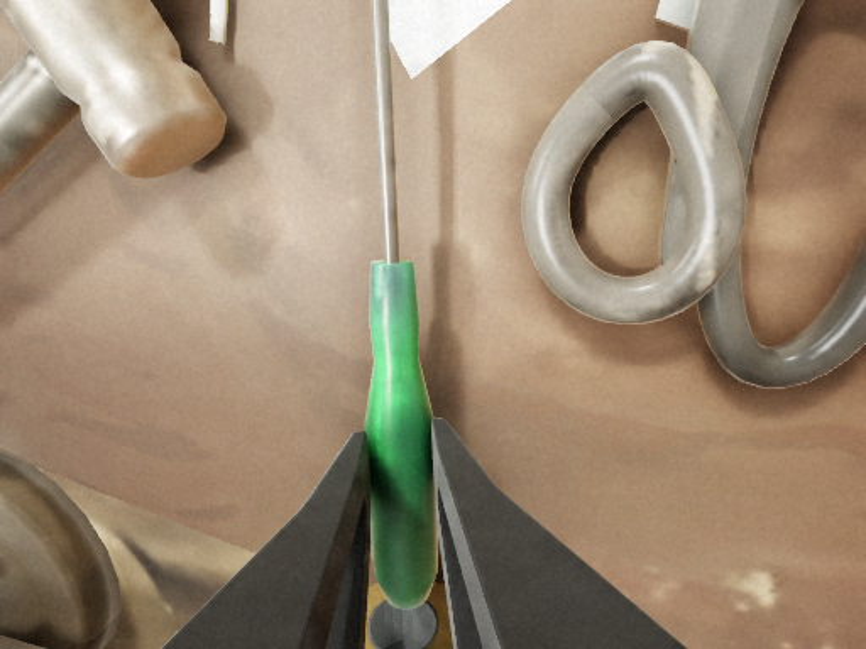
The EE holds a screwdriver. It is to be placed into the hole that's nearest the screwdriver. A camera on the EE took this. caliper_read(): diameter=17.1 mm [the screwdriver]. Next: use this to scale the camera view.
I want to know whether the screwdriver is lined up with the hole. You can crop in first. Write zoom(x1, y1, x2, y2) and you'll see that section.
zoom(250, 319, 580, 649)
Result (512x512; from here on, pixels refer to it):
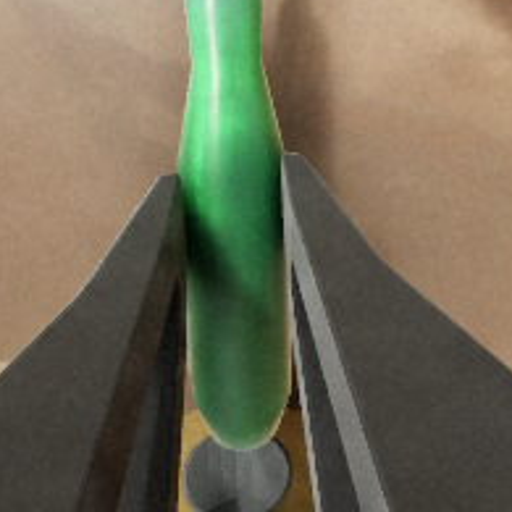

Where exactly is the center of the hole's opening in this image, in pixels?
(237,472)

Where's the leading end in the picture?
(243,424)

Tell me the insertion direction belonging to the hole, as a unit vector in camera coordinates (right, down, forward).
[0.02, 0.96, 0.28]

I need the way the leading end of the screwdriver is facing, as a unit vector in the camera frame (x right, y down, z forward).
[0.02, 0.96, 0.28]

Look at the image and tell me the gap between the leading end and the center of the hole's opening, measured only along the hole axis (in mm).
8 mm

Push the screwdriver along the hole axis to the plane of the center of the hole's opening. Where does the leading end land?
(245,459)

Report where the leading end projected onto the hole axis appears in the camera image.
(235,437)

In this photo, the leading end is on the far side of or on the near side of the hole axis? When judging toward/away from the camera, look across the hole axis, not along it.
Far side
